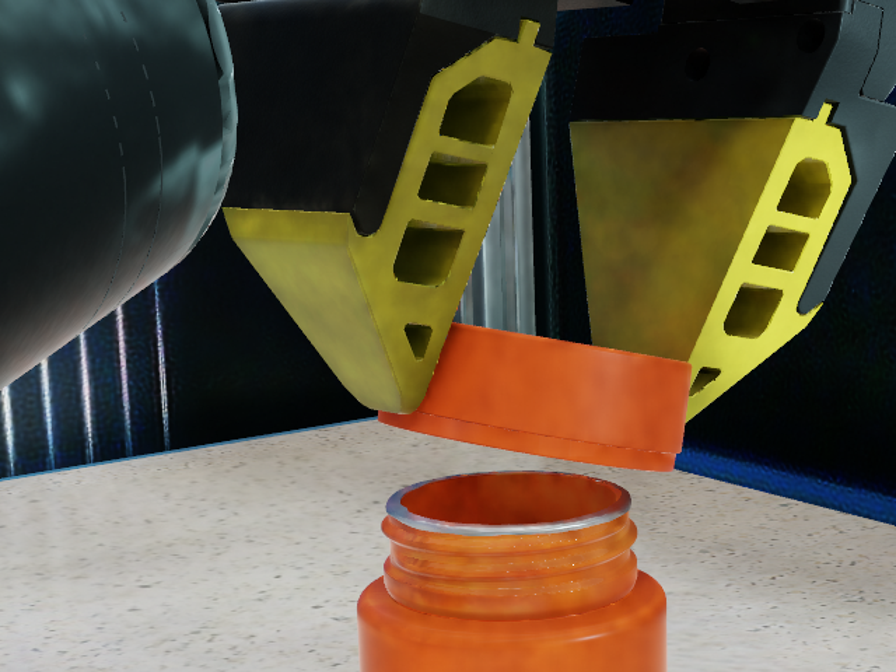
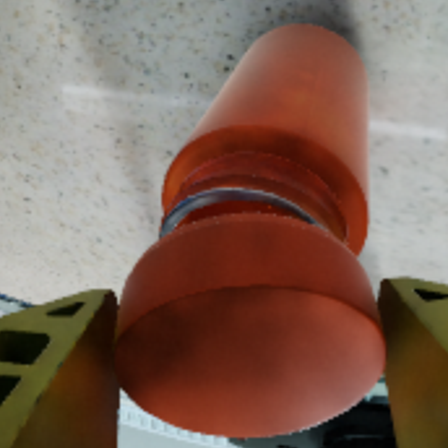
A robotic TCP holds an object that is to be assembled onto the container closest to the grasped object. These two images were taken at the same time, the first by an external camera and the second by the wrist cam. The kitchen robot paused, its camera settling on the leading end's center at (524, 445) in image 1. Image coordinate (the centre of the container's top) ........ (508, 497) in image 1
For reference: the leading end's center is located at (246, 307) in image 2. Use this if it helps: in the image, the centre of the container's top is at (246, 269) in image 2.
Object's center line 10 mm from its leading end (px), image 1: (534, 386)
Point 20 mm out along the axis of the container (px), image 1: (504, 379)
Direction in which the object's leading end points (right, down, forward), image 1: [-0.17, 0.99, 0.00]
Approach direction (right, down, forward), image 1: [0.03, 0.99, 0.16]
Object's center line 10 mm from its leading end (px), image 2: (249, 344)
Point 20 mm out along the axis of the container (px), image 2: (224, 339)
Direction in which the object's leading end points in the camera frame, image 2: [-0.08, -0.48, 0.88]
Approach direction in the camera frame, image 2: [0.18, -0.47, 0.86]
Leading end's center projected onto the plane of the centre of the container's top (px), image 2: (255, 277)
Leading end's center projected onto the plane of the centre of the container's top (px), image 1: (525, 497)
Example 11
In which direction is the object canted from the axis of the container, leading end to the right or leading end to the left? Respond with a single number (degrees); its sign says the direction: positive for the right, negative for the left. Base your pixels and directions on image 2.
-14.2
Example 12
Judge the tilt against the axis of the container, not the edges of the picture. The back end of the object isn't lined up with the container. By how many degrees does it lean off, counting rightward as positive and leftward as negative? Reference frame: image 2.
+14.2°
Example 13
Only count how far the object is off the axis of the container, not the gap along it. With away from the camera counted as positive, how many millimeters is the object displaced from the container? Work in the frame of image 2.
1.8 mm
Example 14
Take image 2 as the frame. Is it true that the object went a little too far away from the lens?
Yes
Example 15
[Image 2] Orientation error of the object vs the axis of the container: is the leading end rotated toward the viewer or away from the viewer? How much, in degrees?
3.5° away
